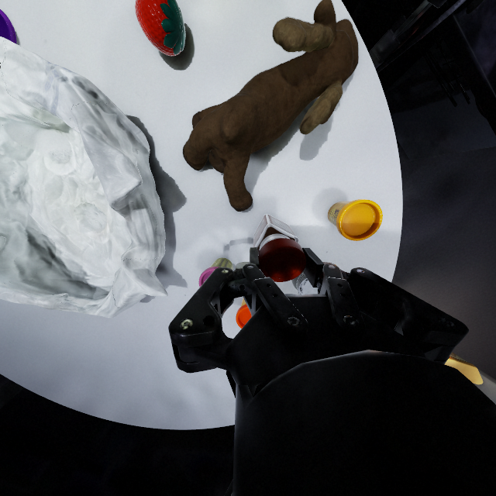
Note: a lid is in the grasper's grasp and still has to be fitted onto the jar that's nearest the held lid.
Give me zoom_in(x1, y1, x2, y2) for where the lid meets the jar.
zoom_in(220, 210, 320, 310)
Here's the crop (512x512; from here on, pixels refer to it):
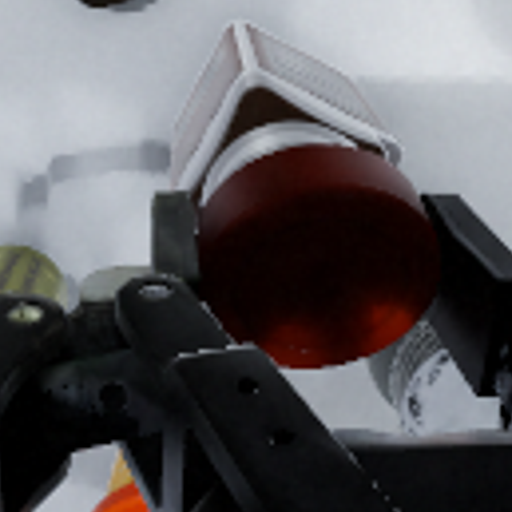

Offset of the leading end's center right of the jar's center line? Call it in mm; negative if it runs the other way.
1.5

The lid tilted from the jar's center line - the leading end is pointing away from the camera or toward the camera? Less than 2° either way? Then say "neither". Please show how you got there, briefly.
Leading end at (306, 239)
10 mm back along its center line: (316, 274)
If it were straight, that would be at (313, 261)
The difference has a component of 13.9 px away from the camera
At about 4.99 px/mm, that's 13.9 / 4.99 = 2.8 mm
Its tail end leans asin(2.8 / 10) = 16° that way, so its leading end points toward the camera
Final answer: toward

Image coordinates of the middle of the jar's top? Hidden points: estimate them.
(297, 233)

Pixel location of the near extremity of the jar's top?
(271, 146)

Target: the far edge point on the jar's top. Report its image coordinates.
(321, 315)

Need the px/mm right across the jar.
5.0

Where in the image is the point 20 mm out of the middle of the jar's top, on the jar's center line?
(309, 276)

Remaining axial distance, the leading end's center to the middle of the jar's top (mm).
7.7 mm

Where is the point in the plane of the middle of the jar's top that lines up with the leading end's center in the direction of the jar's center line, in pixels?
(302, 224)

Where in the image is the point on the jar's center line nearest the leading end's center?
(301, 249)
